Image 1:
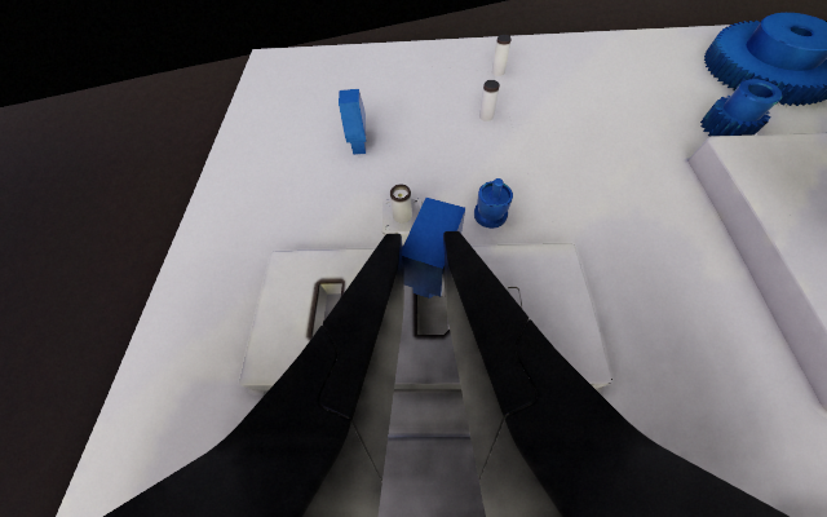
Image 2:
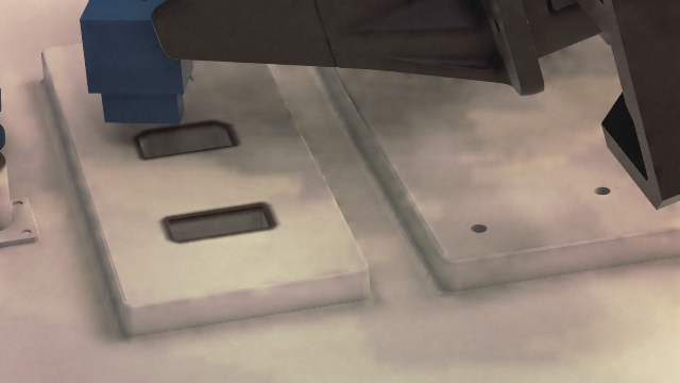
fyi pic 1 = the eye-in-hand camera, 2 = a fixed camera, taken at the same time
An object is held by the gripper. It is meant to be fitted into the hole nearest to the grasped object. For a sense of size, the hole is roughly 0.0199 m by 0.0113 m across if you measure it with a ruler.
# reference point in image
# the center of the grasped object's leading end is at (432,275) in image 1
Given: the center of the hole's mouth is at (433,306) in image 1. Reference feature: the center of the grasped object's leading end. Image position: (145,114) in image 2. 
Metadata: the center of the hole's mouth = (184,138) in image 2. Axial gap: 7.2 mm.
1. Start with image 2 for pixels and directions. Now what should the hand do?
Roll the object 21° counterclockwise, as seen from its upper end. Move the object 0.0082 m right and 0.0012 m farther from the camera. Then slide it straight in.

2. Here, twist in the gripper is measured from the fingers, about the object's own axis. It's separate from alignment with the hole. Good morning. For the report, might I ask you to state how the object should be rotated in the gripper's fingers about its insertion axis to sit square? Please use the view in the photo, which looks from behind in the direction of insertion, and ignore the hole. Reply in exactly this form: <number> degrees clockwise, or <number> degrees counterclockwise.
22 degrees counterclockwise
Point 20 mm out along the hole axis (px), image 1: (433,281)
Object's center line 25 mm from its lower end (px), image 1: (433,232)
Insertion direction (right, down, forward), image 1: [0.05, 0.49, 0.87]
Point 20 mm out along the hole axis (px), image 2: (179,57)
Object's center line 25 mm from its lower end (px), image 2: (134,11)
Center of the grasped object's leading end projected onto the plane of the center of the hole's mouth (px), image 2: (147,143)
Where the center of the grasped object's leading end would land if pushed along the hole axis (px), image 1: (432,284)

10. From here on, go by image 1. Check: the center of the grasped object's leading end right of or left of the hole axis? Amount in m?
Left, 0.0003 m
